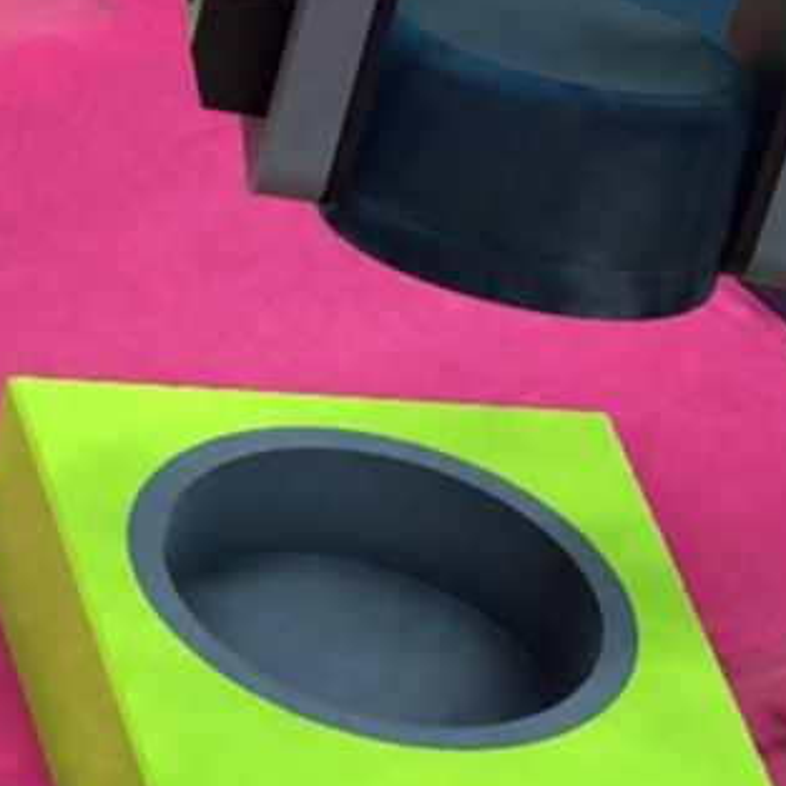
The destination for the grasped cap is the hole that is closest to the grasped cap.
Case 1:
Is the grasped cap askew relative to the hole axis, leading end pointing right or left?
right
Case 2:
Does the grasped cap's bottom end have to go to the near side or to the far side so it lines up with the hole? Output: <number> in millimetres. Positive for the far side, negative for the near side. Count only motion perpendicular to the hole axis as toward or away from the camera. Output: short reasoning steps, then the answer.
Leading end at (512, 247), hole at (384, 584)
Gap along the axis ≈ 28.1 mm
Pushed straight in, it lands at (422, 537)
Its miss has a component of 56.4 px to the far side
Scale that way ≈ 7.12 px/mm
Offset = 56.4 / 7.12 = 7.9 mm
So: -7.9
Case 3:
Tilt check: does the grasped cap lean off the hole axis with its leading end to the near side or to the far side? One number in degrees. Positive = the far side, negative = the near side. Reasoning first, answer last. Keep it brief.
Leading end at (512, 247)
10 mm back along its center line: (542, 126)
If it were straight, that would be at (546, 140)
The difference has a component of 16.5 px to the far side
At about 6.64 px/mm, that's 16.5 / 6.64 = 2.5 mm
Its top leans asin(2.5 / 10) = 14° that way, so its leading end points to the near side
So: -14
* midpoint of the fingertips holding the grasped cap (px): (537, 113)
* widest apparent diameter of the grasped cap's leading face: 412 px
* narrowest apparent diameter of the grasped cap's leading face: 120 px
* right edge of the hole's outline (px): (601, 652)
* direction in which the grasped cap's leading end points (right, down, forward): [-0.22, 0.93, 0.30]
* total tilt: 15°
